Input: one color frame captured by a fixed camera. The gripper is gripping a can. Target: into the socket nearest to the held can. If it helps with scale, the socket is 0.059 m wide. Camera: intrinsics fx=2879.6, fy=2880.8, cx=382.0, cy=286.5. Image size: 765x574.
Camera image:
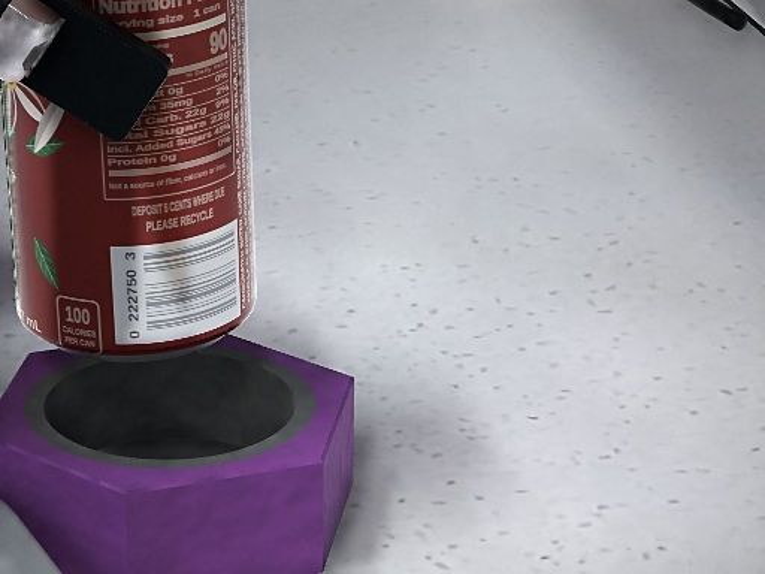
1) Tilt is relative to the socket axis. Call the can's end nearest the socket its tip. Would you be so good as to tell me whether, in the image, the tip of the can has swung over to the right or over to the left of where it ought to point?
It has swung 2° over to the right.

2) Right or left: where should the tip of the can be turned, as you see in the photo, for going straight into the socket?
left

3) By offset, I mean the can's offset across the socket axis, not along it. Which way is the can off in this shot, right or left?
It's off to the left.

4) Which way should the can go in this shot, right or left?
It should go right.

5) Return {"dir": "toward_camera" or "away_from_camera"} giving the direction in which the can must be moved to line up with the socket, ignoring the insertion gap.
{"dir": "toward_camera"}

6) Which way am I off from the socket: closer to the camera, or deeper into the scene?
Deeper into the scene.

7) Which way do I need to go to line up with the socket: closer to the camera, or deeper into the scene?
Closer to the camera.
